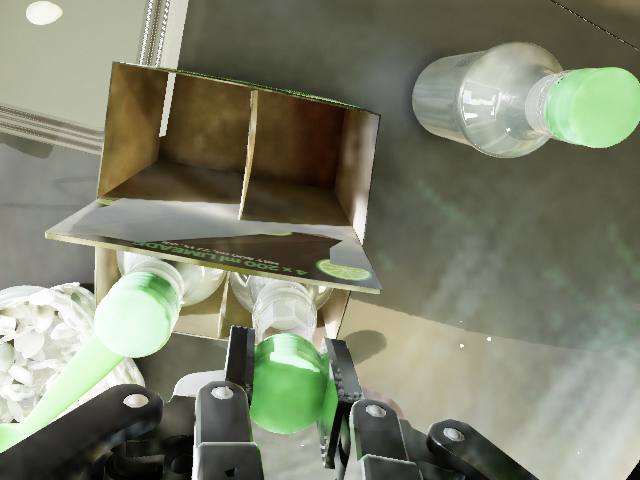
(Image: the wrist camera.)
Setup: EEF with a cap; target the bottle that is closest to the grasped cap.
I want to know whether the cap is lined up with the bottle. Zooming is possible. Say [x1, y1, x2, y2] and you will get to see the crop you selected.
[200, 300, 350, 450]
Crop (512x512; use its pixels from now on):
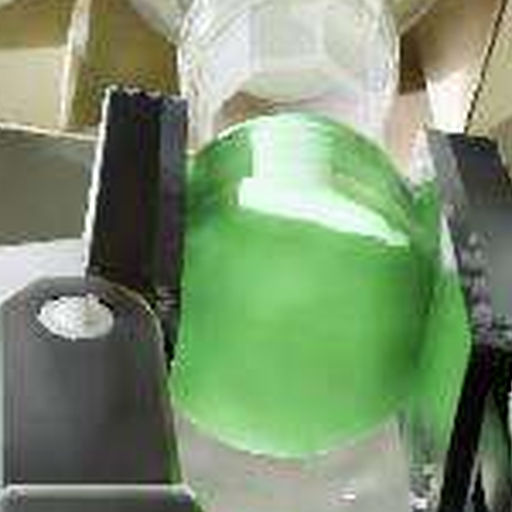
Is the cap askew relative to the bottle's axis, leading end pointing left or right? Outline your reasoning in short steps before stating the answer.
Leading end at (287, 236)
10 mm back along its center line: (292, 287)
If it were straight, that would be at (289, 295)
The difference has a component of 3.7 px right
At about 11.19 px/mm, that's 3.7 / 11.19 = 0.3 mm
Its tail end leans asin(0.3 / 10) = 2° that way, so its leading end points left
Answer: left
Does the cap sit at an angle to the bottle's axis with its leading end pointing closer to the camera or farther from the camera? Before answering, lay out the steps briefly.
Leading end at (287, 236)
10 mm back along its center line: (292, 287)
If it were straight, that would be at (289, 295)
The difference has a component of 8.4 px closer to the camera
At about 9.73 px/mm, that's 8.4 / 9.73 = 0.9 mm
Its tail end leans asin(0.9 / 10) = 5° that way, so its leading end points farther from the camera
Answer: farther
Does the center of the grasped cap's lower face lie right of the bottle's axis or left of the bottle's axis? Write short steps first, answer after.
Leading end at (287, 236), bottle at (291, 140)
Gap along the axis ≈ 14.8 mm
Pushed straight on, it lands at (285, 160)
Its miss has a component of 6.6 px left
Scale that way ≈ 9.72 px/mm
Offset = 6.6 / 9.72 = 0.7 mm
Answer: left
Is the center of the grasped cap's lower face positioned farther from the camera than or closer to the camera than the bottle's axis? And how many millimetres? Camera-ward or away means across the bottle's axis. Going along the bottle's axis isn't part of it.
farther, 2.2 mm
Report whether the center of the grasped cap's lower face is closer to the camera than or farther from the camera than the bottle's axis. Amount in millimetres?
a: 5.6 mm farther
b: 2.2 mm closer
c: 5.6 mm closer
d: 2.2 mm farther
d
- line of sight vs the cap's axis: 26°
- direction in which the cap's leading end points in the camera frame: [-0.11, -0.21, 0.97]
